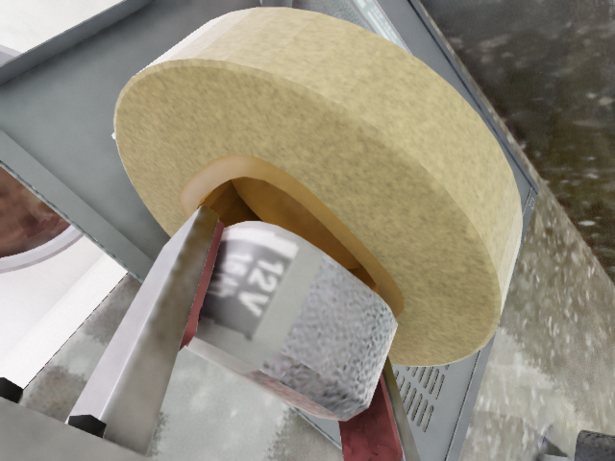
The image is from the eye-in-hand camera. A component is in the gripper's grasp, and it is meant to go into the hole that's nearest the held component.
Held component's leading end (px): (300, 277)
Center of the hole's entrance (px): (281, 254)
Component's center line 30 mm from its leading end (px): (249, 376)
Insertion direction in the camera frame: [0.48, -0.72, 0.51]
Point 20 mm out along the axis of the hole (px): (244, 309)
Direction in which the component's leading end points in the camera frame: [0.43, -0.81, 0.41]
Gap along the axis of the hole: 4.3 mm
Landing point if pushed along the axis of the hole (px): (307, 265)
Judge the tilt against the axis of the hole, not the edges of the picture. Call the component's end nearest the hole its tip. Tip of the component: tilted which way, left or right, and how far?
4.9° to the left
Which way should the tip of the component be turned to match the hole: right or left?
Right
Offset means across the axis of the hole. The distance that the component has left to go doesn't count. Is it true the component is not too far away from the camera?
Yes
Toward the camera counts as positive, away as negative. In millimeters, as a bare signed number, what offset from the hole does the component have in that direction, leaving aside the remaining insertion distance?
3.5
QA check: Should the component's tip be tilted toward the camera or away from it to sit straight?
The tip should be tilted 6.6° away from the camera.
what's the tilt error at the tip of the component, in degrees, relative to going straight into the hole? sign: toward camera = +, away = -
+6.6°
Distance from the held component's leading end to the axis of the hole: 8.9 mm
